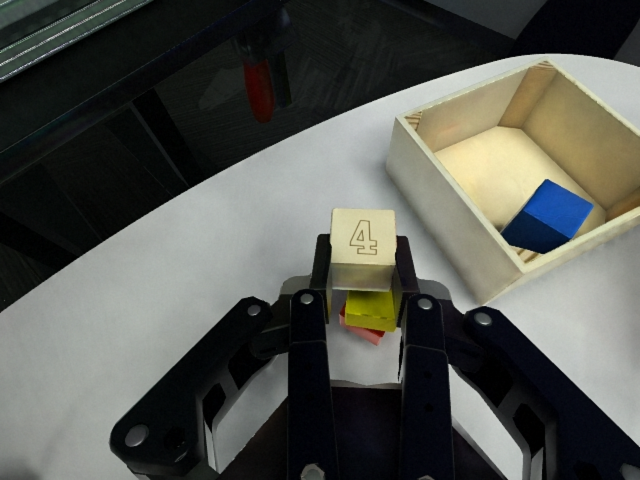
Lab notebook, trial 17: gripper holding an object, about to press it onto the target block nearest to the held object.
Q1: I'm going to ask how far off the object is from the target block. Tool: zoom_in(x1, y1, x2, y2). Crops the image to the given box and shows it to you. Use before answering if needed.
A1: zoom_in(280, 190, 440, 350)
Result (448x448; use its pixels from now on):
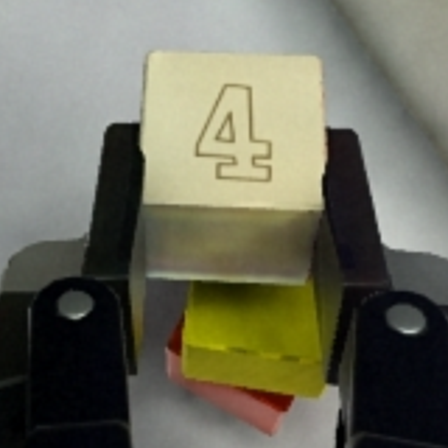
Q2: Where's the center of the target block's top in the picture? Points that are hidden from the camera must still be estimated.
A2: [269, 278]
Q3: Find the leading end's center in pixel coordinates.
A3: [225, 209]
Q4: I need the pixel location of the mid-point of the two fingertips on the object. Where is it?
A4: [228, 164]
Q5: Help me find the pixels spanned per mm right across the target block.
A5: 5.3
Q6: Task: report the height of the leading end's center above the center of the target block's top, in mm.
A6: 14.2
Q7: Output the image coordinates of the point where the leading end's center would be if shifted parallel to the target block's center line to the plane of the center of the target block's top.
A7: [222, 237]
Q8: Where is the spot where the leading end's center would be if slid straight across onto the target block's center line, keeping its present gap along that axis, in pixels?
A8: [277, 253]
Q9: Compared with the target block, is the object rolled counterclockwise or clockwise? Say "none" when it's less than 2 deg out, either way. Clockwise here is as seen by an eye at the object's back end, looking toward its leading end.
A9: counterclockwise
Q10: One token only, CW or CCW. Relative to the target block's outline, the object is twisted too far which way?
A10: CCW
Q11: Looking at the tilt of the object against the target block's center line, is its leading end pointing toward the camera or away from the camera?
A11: toward
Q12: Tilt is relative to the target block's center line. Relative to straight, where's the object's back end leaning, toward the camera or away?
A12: It's leaning away from the camera.
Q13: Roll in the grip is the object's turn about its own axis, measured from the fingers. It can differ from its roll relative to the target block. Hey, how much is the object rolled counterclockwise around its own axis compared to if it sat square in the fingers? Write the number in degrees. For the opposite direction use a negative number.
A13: -0.4
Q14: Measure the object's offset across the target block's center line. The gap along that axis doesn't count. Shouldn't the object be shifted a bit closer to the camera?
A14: Yes
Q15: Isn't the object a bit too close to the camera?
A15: No
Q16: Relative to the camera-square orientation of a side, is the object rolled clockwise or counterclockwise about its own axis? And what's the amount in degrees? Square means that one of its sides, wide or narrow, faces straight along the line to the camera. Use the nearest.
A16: 3.3 deg counterclockwise
